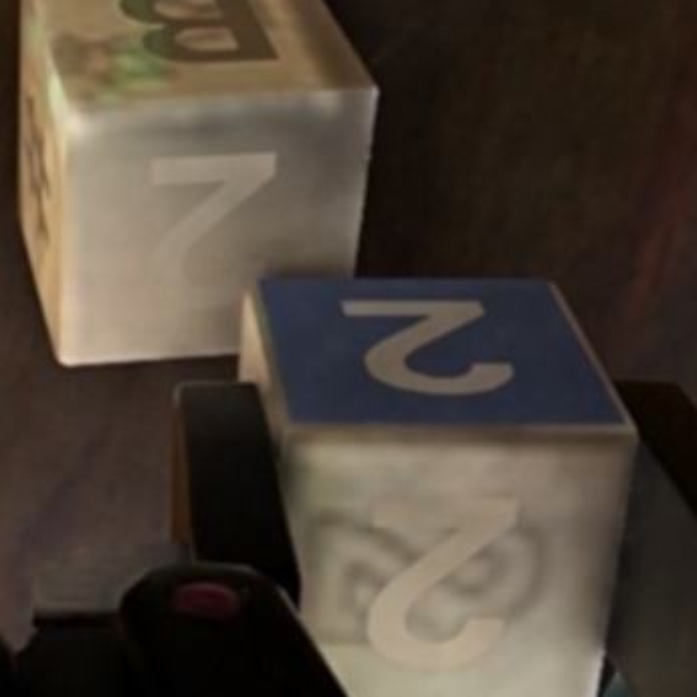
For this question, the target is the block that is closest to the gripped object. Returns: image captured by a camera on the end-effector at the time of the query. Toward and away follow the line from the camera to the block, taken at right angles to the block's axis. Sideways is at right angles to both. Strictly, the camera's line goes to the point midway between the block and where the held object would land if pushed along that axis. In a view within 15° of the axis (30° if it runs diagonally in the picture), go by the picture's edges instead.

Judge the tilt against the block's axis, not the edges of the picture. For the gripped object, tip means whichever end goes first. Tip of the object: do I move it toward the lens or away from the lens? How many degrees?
Toward the lens, 10°
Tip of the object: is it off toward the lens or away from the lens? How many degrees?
Away from the lens, 10°
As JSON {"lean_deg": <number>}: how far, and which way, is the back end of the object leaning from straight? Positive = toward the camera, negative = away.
{"lean_deg": 10}
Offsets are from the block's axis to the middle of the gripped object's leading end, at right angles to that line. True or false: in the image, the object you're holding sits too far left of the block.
False
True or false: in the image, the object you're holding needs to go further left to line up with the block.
True
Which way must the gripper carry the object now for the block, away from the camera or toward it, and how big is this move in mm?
Toward the camera, 22 mm.
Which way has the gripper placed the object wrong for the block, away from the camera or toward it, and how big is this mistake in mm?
Away from the camera, 22 mm.
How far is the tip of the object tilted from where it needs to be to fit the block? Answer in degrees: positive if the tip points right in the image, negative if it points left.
+4°
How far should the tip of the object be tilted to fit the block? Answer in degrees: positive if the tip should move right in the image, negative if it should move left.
-4°
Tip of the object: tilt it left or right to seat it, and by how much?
Left by 4°
